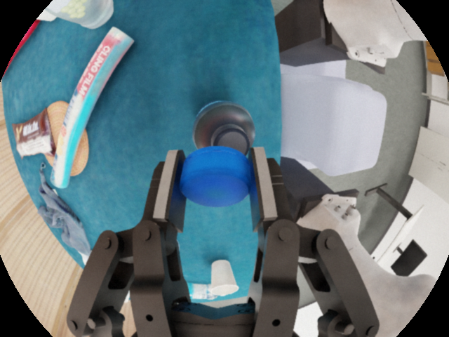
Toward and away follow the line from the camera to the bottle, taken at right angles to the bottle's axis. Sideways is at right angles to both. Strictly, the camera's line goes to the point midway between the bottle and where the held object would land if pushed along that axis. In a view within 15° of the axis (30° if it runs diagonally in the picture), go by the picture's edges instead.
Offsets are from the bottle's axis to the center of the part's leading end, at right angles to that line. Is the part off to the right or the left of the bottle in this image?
The left
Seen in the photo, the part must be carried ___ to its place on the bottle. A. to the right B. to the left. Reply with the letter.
A
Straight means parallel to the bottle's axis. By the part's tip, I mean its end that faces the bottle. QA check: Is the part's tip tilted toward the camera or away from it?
The tip is tilted 22° toward the camera.
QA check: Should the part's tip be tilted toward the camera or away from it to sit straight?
The tip should be tilted 22° away from the camera.
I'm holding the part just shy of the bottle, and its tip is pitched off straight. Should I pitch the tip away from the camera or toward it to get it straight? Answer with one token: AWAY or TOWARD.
AWAY
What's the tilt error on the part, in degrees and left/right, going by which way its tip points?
14° right
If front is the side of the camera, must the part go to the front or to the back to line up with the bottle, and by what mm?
To the back, 5.6 mm.
